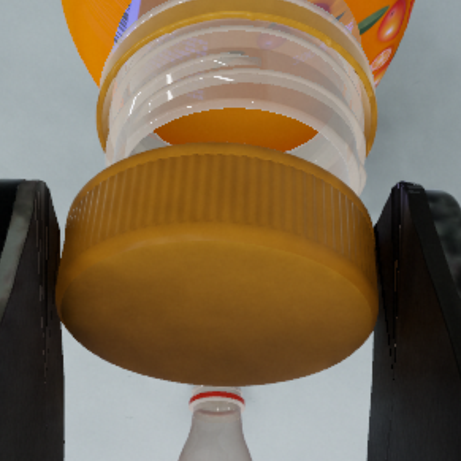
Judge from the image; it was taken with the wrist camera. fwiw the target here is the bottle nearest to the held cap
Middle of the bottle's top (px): (234, 197)
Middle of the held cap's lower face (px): (219, 249)
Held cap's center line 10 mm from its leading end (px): (216, 316)
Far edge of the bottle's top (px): (232, 267)
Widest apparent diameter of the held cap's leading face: 307 px
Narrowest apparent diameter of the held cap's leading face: 178 px
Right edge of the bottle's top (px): (360, 199)
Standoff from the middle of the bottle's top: 7.1 mm
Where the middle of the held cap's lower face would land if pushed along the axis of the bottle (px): (220, 207)
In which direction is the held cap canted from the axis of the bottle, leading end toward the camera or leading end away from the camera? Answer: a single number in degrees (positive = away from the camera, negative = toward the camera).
-1
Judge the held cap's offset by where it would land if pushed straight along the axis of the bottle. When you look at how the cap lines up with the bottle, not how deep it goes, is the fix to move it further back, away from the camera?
No
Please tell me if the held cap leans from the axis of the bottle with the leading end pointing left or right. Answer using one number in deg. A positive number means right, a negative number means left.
1
